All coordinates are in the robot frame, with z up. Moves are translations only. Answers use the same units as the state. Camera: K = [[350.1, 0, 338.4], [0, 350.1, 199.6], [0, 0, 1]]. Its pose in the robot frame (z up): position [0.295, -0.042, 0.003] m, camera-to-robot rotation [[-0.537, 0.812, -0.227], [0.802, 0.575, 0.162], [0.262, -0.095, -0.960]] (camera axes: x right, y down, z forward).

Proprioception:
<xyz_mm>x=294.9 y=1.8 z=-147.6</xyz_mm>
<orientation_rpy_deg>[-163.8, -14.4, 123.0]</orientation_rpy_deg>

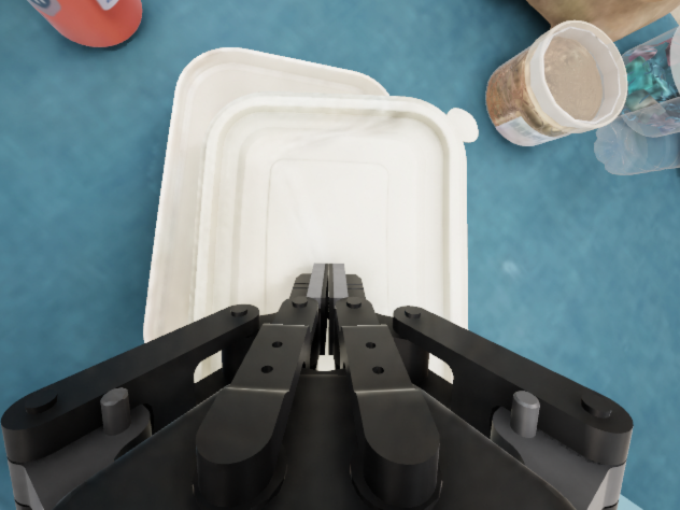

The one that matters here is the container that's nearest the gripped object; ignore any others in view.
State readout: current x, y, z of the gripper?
x=294.9 y=1.8 z=-147.6
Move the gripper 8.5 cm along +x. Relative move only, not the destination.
x=85.0 y=0.0 z=0.0
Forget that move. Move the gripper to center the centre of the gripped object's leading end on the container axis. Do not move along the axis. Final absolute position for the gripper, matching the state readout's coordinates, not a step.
x=278.3 y=-33.2 z=-147.6
